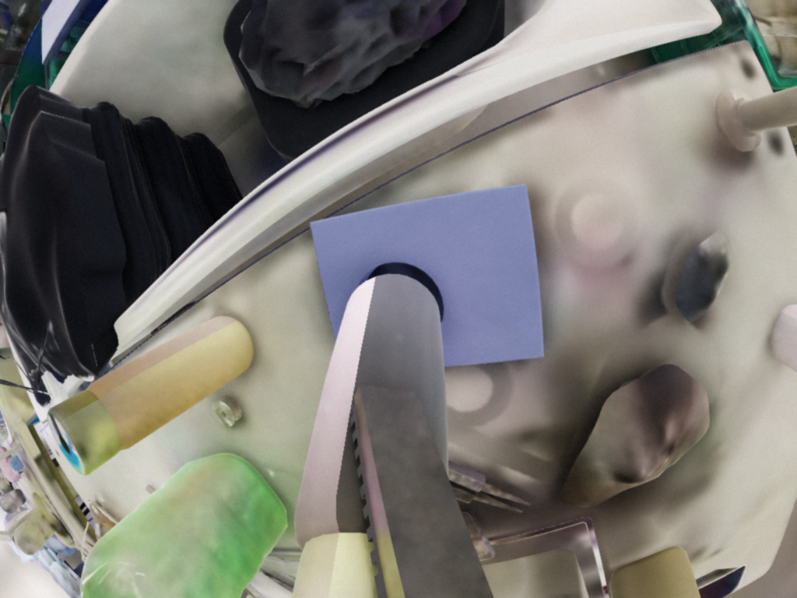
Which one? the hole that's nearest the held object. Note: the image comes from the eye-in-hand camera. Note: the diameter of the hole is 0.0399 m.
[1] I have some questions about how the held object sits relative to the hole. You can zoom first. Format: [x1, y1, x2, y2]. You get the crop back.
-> [70, 148, 520, 598]
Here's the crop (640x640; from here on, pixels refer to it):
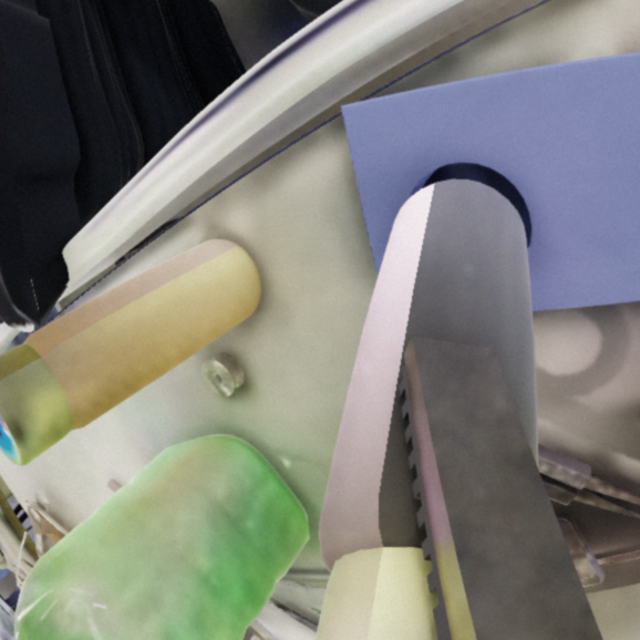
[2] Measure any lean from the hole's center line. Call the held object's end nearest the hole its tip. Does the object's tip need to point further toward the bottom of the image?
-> Yes
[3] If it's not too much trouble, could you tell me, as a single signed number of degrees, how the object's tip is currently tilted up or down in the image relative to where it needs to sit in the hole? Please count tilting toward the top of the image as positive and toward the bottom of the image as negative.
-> +11°
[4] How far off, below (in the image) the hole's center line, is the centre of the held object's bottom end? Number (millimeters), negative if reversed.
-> +0.1
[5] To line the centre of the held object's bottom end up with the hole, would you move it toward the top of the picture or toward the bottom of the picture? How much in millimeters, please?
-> 0.1 mm up
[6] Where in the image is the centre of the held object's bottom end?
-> x=459, y=235
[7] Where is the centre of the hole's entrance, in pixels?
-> x=465, y=227
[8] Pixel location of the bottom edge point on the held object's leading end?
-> x=460, y=288
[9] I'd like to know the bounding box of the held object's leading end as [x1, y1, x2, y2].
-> [397, 177, 522, 288]
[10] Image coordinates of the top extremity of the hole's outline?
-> x=465, y=162
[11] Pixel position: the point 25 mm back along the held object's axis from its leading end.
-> x=454, y=283
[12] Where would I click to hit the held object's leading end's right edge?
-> x=522, y=234
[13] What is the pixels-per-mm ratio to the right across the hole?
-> 3.2
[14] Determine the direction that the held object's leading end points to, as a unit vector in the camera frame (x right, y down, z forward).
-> [0.04, -0.43, 0.90]
